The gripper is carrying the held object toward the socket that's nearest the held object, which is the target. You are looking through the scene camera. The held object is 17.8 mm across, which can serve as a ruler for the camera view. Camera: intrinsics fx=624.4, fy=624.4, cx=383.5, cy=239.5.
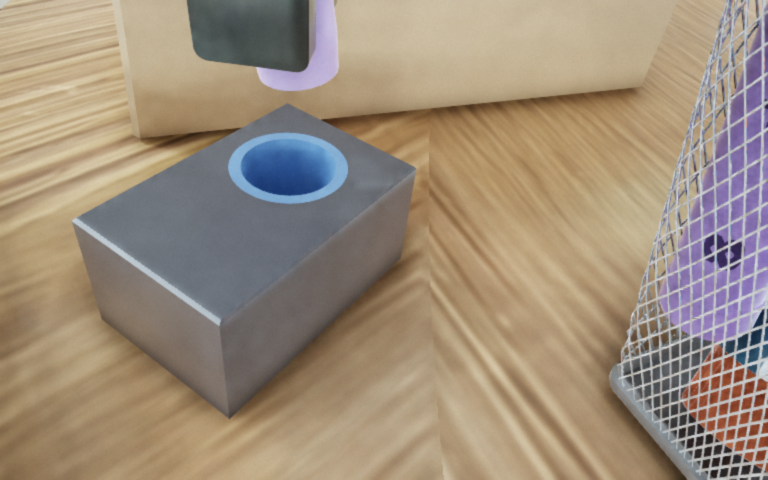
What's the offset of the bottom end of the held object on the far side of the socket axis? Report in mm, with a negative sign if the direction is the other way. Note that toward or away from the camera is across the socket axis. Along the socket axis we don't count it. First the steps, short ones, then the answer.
Bottom at [299, 72], socket at [289, 165]
Gap along the axis ≈ 24.4 mm
Pushed straight in, it lands at [297, 166]
Its miss has a component of 0.9 px towards the camera
Scale that way ≈ 2.54 px/mm
Offset = 0.9 / 2.54 = 0.4 mm
Answer: -0.4
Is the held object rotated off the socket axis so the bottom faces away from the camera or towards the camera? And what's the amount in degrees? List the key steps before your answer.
Bottom at [299, 72]
10 mm back along its center line: [291, 25]
If it were straight, that would be at [299, 25]
The difference has a component of 0.5 px away from the camera
At about 2.19 px/mm, that's 0.5 / 2.19 = 0.2 mm
Its top leans asin(0.2 / 10) = 1° that way, so its bottom points towards the camera
Answer: Towards, 1°
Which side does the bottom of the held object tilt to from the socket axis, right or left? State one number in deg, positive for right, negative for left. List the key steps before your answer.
Bottom at [299, 72]
10 mm back along its center line: [291, 25]
If it were straight, that would be at [299, 25]
The difference has a component of 8.1 px left
At about 5.12 px/mm, that's 8.1 / 5.12 = 1.6 mm
Its top leans asin(1.6 / 10) = 9° that way, so its bottom points right
Answer: +9
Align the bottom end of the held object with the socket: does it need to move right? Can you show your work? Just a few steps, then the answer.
Bottom at [299, 72], socket at [289, 165]
Gap along the axis ≈ 24.4 mm
Pushed straight in, it lands at [297, 166]
Its miss has a component of 8.5 px right
Scale that way ≈ 4.31 px/mm
Offset = 8.5 / 4.31 = 2.0 mm
Answer: No
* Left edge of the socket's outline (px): [240, 164]
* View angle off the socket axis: 54°
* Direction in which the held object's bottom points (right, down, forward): [0.05, 0.74, 0.67]
